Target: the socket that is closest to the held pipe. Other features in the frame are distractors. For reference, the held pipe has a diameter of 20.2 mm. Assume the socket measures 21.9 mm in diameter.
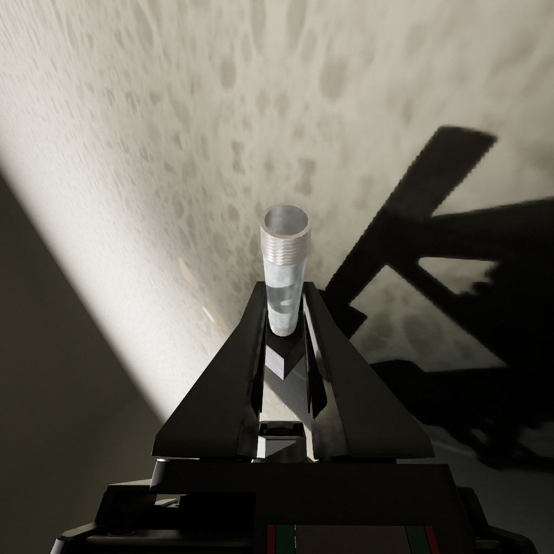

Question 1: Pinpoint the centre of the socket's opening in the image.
(282, 323)
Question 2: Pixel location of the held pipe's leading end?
(283, 323)
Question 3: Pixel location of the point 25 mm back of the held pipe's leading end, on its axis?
(283, 308)
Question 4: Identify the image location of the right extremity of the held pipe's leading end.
(296, 323)
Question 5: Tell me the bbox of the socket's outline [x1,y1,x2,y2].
[267, 310, 296, 337]
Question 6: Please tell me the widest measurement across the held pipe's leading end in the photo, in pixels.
26
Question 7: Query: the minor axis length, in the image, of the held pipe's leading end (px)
25
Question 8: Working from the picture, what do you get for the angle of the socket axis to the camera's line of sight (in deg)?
28
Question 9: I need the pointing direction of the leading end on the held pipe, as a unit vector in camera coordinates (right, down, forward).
[0.01, 0.55, 0.84]
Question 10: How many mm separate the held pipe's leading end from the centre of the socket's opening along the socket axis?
2.8 mm
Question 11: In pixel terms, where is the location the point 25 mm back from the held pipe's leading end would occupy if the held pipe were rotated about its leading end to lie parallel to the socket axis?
(283, 304)
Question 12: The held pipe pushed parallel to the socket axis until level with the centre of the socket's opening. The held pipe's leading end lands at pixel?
(282, 325)
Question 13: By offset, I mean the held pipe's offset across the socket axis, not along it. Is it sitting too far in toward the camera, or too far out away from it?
Too far in toward the camera
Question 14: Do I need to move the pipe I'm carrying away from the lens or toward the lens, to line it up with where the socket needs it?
I need to move it away from the lens.
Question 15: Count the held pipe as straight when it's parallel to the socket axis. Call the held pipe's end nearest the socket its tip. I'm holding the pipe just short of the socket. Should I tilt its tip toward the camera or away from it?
Toward the camera.
